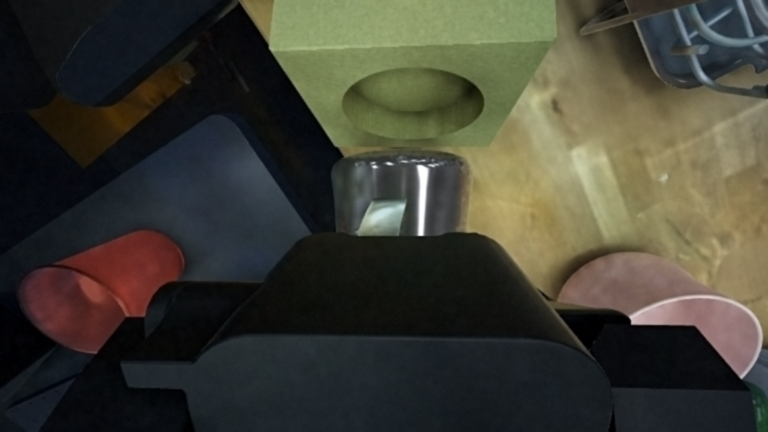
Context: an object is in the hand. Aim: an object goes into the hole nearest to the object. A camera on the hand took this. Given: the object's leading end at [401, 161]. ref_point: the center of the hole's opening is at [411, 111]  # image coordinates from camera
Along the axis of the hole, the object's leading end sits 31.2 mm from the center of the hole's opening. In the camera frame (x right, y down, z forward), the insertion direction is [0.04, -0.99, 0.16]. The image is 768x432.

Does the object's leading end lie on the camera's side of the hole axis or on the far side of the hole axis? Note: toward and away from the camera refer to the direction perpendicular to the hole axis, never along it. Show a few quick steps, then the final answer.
Leading end at [401, 161], hole at [411, 111]
Gap along the axis ≈ 31.2 mm
Pushed straight in, it lands at [403, 108]
Its miss has a component of 2.7 px towards the camera
Scale that way ≈ 0.87 px/mm
Offset = 2.7 / 0.87 = 3.1 mm
Final answer: camera's side

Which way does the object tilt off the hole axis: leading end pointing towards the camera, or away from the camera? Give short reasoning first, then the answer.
If it were straight, the object would be seen about 71° from end-on
It's seen about 80° from end-on
Its back end leans 80 - 71 = 9° away from the camera, so its leading end points towards the camera
Final answer: towards

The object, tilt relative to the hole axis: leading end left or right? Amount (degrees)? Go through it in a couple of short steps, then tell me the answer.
Leading end at [401, 161]
30 mm back along its center line: [401, 215]
If it were straight, that would be at [400, 214]
The difference has a component of 1.4 px right
At about 1.83 px/mm, that's 1.4 / 1.83 = 0.8 mm
Its back end leans asin(0.8 / 30) = 2° that way, so its leading end points left
Final answer: 2° left

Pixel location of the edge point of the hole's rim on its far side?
[409, 139]

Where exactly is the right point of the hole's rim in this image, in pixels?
[482, 111]

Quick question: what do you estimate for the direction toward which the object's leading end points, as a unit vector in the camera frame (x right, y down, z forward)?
[0.00, -1.00, 0.00]

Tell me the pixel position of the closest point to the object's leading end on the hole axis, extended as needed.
[410, 163]
